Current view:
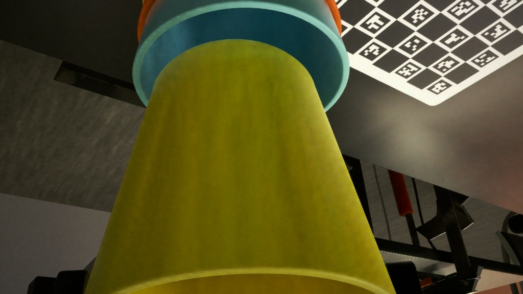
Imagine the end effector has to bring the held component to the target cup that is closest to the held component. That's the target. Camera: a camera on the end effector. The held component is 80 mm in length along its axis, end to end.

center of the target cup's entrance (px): (242, 85)
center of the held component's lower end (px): (235, 101)
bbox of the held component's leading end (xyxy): [153, 36, 314, 151]
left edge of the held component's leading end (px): (154, 104)
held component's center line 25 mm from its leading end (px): (236, 156)
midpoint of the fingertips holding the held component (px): (240, 246)
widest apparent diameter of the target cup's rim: 203 px
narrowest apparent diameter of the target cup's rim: 129 px
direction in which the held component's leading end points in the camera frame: [-0.06, -0.78, 0.62]
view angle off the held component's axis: 45°
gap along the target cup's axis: 6.8 mm
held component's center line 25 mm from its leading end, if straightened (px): (237, 163)
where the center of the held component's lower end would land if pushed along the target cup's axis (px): (234, 86)

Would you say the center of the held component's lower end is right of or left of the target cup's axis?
left

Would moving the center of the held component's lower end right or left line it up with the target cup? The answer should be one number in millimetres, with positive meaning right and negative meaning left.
3.1

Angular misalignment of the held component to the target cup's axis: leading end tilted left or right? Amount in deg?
0°

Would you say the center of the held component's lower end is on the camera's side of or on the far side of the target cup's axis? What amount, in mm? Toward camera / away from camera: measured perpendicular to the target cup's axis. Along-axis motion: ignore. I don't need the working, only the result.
0.7 mm to the far side

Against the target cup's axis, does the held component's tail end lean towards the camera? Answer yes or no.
yes

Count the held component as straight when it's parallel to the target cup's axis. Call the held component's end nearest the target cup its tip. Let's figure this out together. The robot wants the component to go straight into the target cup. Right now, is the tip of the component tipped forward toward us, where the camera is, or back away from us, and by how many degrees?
Back away from us, 8 degrees.
